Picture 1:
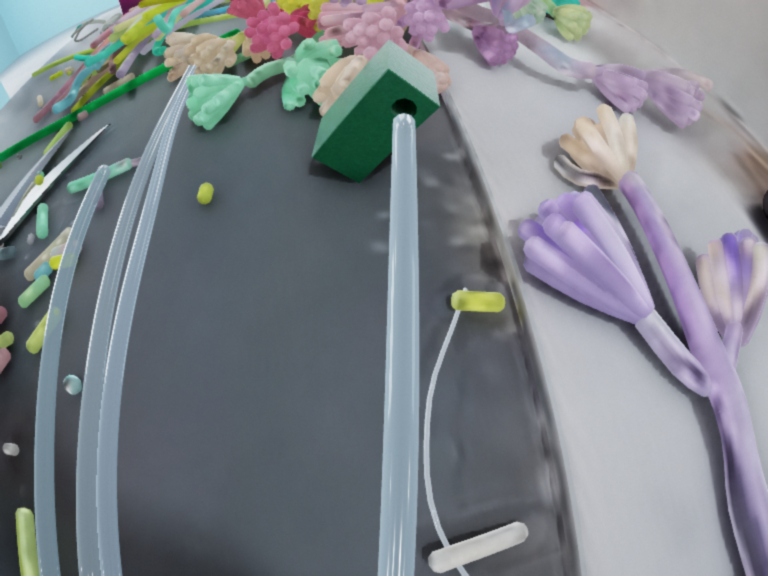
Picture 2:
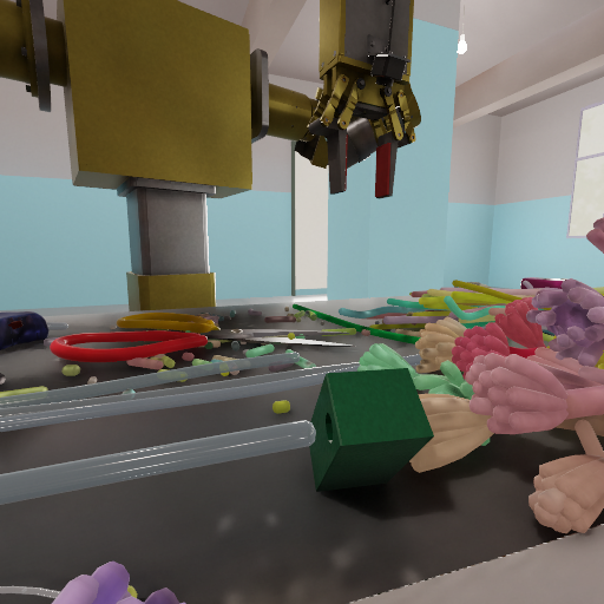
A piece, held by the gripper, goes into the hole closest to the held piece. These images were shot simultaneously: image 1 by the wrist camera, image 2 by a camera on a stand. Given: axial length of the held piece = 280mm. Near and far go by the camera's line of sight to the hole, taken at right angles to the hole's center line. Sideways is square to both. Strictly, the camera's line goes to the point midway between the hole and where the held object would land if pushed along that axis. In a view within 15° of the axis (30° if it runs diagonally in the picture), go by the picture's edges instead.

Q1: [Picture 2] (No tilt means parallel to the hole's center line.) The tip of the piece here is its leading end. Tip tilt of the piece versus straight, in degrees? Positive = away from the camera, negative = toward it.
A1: -3.5°

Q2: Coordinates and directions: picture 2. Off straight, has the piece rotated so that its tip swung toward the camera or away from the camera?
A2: Toward the camera

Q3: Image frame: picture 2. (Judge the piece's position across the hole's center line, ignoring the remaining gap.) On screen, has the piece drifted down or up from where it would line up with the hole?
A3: Down

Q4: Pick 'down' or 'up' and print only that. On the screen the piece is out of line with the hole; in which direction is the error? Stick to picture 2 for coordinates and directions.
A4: down

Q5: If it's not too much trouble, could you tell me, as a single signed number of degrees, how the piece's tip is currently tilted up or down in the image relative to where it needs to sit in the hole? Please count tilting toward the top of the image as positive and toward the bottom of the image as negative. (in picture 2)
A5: +4.8°
